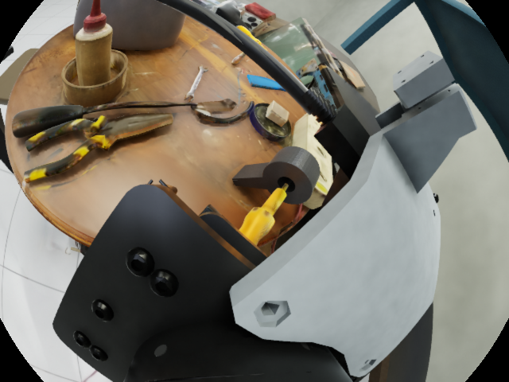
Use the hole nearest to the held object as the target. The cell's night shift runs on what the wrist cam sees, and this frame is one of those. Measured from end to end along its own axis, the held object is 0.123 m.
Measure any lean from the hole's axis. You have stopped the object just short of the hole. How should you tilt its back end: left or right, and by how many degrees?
Right, 3°
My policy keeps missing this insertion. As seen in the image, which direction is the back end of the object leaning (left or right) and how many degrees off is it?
Left, 3 degrees
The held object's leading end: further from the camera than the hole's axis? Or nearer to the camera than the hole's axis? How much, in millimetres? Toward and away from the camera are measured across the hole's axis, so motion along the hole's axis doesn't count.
0.1 mm further
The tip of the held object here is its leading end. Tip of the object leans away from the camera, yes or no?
No
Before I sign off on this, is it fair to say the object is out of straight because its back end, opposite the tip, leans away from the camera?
Yes
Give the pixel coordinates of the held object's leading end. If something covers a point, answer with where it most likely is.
(286, 185)
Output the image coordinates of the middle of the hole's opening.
(286, 184)
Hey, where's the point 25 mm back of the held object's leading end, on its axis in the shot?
(273, 203)
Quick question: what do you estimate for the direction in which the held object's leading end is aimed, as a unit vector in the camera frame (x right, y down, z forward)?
[0.54, -0.64, 0.55]
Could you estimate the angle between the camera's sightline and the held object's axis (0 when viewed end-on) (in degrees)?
50
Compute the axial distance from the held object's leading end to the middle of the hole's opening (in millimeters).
0.3
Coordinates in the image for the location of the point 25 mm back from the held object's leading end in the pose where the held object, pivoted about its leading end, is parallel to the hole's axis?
(275, 203)
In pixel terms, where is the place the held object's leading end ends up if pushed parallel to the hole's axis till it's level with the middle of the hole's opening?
(286, 184)
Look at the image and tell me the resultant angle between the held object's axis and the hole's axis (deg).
5
